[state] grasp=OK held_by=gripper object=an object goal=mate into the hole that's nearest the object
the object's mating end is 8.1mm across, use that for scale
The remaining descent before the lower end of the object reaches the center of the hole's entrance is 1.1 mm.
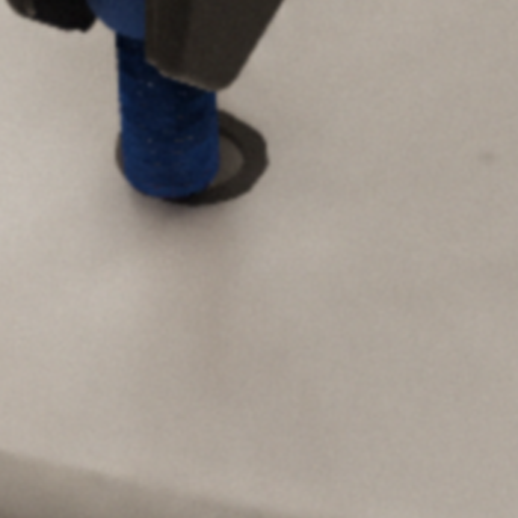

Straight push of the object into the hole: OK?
No. Tilt the object's top 3° right and 4° away from the camera, pivoting on its lower end. Move the object 1.6 mm right and 3.3 mm away from the camera. Then push it straight in.
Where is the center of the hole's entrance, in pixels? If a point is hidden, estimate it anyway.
(191, 155)
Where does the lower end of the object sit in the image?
(172, 170)
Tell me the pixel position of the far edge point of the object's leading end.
(172, 135)
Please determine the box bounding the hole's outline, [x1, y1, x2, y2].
[138, 120, 244, 189]
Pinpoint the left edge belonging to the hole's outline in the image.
(138, 154)
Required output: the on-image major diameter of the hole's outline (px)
105
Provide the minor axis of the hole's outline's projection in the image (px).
68
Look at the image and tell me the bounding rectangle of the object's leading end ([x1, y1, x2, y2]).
[123, 136, 220, 204]
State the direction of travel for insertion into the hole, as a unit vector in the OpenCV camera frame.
[0.03, 0.74, 0.68]
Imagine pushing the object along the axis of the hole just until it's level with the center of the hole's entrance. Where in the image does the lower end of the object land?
(171, 180)
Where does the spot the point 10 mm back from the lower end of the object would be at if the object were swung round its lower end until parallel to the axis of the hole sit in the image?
(173, 78)
